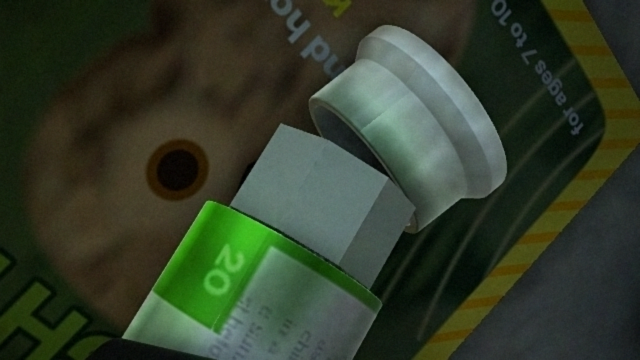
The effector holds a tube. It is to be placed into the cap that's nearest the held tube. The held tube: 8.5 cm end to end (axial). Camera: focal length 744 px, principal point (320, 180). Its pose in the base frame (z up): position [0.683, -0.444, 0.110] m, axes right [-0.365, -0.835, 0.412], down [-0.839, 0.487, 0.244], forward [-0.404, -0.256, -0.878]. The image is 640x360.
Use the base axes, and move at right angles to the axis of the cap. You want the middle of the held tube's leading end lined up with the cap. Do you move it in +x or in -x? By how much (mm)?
-x, 8.7 mm
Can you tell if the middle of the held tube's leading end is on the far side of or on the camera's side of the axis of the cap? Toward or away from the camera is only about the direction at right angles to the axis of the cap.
Camera's side
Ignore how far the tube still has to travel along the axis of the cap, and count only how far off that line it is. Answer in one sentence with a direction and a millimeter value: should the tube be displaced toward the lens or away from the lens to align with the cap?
It should be displaced 16.7 mm away from the lens.
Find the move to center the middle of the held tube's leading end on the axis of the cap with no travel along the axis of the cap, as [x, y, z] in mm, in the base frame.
[-8.7, -1.8, -14.2]
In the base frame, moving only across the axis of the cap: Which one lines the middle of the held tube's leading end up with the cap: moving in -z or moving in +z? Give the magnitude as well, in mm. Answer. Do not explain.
-z, 14.2 mm
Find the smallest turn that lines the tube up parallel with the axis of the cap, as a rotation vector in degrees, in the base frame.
[-11, -2, -18]
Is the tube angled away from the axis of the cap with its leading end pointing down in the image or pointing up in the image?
Up
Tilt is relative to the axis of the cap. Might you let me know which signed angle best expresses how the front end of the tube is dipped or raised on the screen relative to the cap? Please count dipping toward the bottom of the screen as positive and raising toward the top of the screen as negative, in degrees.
-21°
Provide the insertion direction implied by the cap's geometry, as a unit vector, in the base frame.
[0.16, -0.99, 0.03]
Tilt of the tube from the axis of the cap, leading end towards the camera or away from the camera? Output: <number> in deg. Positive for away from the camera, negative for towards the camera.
2
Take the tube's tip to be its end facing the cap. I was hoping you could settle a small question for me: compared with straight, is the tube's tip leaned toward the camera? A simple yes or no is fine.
No
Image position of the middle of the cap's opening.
(361, 166)
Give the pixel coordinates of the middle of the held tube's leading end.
(342, 169)
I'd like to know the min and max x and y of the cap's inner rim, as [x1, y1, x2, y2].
[314, 105, 410, 226]
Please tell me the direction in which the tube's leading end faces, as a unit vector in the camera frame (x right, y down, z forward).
[0.50, -0.84, 0.19]
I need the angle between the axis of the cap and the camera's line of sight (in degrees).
77 degrees
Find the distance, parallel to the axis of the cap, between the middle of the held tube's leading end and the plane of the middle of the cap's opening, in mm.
6.1 mm
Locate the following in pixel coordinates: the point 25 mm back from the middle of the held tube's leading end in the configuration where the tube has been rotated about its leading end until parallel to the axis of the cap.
(203, 278)
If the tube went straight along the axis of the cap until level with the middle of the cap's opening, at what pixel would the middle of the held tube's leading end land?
(375, 144)
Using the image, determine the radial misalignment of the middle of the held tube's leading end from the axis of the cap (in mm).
16.8 mm
